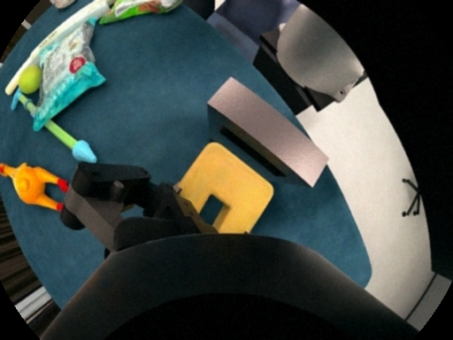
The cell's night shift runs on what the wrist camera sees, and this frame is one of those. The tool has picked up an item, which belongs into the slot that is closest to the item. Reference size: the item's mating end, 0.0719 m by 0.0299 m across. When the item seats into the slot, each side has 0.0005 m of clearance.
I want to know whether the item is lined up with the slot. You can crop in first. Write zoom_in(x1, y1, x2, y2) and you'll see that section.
zoom_in(170, 80, 340, 250)
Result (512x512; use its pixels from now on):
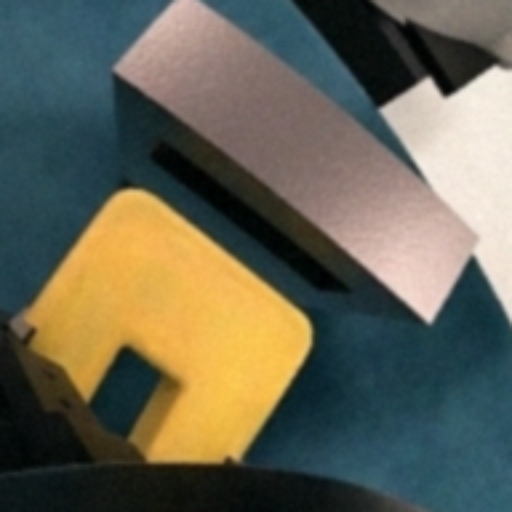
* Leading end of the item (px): (217, 258)
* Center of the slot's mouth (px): (246, 220)
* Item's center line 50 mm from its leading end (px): (118, 395)
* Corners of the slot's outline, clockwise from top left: (154, 133), (356, 293), (318, 290), (149, 158)
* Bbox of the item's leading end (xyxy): [128, 183, 315, 321]
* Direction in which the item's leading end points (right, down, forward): [0.58, -0.80, 0.16]
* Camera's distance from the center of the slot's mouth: 16.0 cm
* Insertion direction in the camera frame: [0.60, -0.80, 0.06]
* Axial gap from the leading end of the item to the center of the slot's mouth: 14.9 mm
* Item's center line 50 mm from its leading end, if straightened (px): (117, 391)
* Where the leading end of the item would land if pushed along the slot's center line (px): (246, 219)

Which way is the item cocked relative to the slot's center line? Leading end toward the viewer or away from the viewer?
Away

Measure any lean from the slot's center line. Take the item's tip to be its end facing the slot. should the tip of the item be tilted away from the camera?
no

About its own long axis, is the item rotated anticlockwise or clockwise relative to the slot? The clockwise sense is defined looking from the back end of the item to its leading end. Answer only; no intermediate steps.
Clockwise

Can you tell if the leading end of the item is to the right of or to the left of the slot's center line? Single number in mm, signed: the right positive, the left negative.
-0.3

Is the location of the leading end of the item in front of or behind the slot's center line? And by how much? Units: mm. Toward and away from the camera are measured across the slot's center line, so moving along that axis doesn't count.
Can't tell exactly from this view: probably between 2.0 mm in front and 13.0 mm behind. A closer look or another angle would help.

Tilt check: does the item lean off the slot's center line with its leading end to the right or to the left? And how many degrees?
Left, 1°

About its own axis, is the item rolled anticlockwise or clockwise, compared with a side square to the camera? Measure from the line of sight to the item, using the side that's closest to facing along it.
Clockwise
